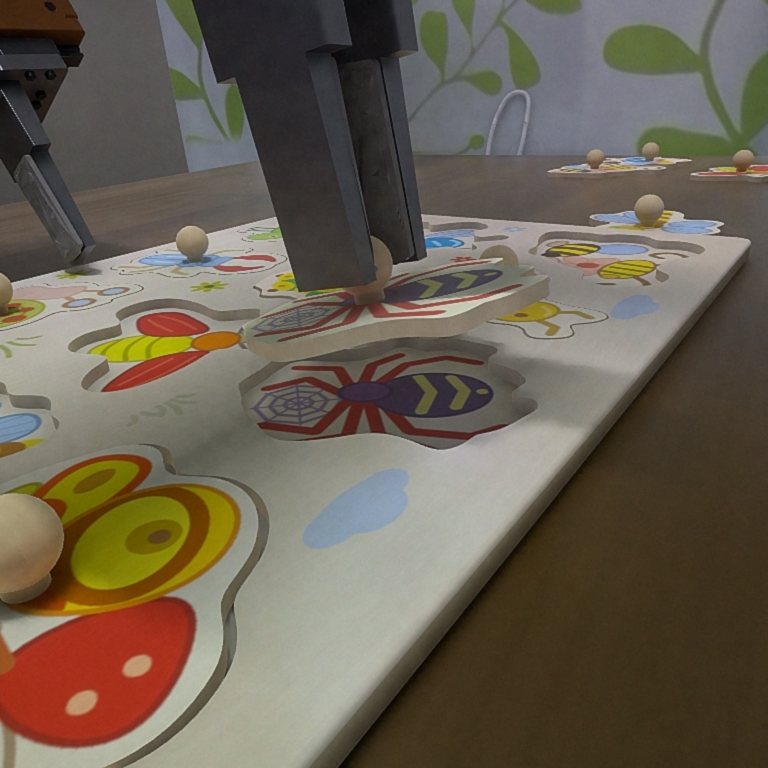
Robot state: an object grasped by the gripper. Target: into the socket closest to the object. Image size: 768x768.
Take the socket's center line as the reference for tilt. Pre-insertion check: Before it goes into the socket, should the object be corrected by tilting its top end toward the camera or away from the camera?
Its top end should be tilted 6° toward the camera.
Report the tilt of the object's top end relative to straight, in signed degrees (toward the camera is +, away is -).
-6°
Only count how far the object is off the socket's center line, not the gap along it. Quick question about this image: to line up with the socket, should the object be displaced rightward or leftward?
It should be displaced leftward.
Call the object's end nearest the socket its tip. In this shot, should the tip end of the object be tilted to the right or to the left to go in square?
It should be tilted to the left.
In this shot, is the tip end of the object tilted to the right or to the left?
It's tilted to the right.
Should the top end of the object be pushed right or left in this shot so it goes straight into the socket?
Right.
